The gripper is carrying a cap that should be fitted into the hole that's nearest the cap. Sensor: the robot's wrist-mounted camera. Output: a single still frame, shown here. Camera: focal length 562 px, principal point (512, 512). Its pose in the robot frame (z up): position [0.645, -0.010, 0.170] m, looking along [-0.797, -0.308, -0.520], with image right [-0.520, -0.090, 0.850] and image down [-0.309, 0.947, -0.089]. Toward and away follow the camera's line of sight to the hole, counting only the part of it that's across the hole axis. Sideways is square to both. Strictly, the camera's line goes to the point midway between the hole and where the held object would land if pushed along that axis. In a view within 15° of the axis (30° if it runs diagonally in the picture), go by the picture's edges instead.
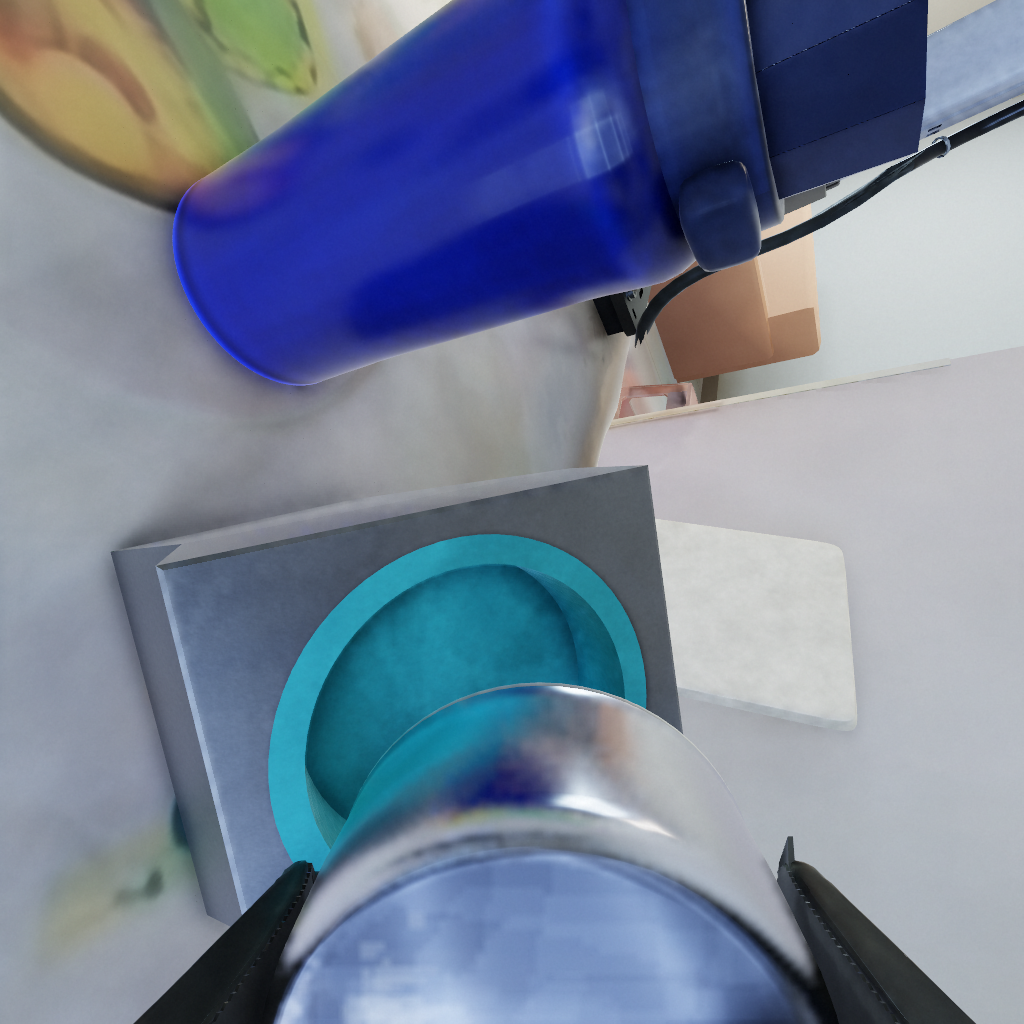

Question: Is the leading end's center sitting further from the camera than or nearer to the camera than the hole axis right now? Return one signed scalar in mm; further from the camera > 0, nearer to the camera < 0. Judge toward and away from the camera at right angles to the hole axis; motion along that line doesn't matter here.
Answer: 11.7
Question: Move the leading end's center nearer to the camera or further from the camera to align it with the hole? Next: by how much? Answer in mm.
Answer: nearer, 11.7 mm
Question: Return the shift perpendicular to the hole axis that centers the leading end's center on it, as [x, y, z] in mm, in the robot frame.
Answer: [5.2, -13.1, 1.5]
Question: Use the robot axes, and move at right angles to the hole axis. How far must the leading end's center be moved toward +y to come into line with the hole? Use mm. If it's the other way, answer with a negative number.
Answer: -13.1
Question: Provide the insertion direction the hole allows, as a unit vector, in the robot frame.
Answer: [-0.50, -0.29, -0.82]
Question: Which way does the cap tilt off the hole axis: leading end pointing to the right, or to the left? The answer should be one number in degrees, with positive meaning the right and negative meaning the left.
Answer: 23
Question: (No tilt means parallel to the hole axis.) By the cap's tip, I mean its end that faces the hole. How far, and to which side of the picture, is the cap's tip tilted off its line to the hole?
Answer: 23° to the right
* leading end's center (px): (544, 875)
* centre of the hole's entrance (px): (484, 732)
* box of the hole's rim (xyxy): [305, 564, 624, 903]
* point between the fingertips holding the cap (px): (545, 890)
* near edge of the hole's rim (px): (384, 604)
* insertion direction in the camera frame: [-0.41, -0.05, 0.91]
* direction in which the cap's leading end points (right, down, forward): [0.05, -0.07, 1.00]
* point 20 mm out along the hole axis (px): (524, 776)
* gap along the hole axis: 27.3 mm
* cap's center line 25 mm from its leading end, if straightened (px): (631, 995)
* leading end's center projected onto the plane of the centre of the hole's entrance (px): (485, 795)
